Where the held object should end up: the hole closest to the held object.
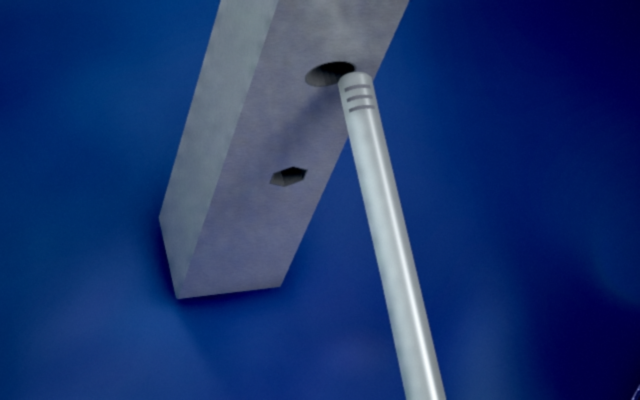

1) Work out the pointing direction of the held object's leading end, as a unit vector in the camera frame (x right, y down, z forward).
[-0.22, -0.91, 0.36]
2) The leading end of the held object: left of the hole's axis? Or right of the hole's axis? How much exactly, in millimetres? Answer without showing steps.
4.9 mm right
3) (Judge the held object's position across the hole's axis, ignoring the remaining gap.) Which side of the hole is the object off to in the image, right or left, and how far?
Right, 4.9 mm
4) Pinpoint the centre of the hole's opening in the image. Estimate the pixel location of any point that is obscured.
(330, 73)
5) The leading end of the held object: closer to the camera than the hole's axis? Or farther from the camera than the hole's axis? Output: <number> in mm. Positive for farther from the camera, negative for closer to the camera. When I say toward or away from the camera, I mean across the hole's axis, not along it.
-0.8
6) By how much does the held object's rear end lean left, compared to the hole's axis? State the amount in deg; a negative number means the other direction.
+1
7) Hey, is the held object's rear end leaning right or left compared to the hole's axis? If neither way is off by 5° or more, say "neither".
neither
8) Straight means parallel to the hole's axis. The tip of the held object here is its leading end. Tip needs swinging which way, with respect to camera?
Away from the camera.
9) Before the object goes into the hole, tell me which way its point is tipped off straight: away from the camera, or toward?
Toward
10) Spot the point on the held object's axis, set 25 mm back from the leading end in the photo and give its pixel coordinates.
(378, 174)
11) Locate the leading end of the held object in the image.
(353, 76)
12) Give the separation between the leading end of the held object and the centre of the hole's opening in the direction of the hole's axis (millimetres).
3.0
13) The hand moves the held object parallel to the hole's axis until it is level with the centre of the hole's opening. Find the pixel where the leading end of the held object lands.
(350, 66)
